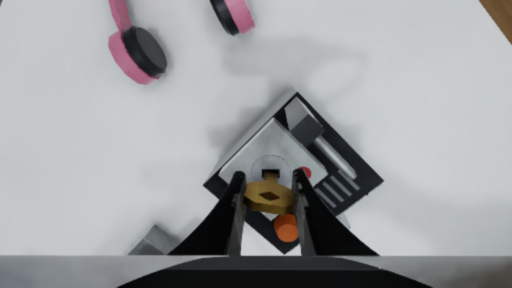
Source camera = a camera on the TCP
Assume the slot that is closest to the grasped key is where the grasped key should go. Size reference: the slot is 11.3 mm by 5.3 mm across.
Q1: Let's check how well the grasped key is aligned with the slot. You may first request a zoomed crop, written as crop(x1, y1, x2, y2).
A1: crop(210, 130, 310, 230)
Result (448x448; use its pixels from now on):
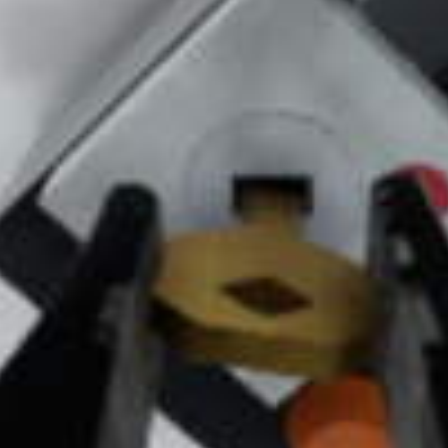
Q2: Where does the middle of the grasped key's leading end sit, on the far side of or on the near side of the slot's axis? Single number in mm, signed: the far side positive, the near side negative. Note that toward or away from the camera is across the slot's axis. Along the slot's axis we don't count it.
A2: 0
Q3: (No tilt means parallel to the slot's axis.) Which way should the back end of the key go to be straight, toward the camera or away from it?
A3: Away from the camera, by 6.3°.
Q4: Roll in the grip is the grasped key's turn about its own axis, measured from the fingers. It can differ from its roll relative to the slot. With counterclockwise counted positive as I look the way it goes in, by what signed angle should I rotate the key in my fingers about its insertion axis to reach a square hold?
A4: 9.9°
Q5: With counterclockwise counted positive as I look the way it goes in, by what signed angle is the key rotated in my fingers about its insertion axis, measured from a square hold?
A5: -9.9°
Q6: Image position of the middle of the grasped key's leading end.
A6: (272, 196)
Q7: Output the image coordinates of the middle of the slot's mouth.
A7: (271, 195)
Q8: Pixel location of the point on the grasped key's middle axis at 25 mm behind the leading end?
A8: (267, 255)
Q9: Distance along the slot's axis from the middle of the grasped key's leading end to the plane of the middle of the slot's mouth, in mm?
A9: 0 mm
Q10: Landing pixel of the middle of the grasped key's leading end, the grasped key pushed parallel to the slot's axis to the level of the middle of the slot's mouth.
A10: (272, 195)
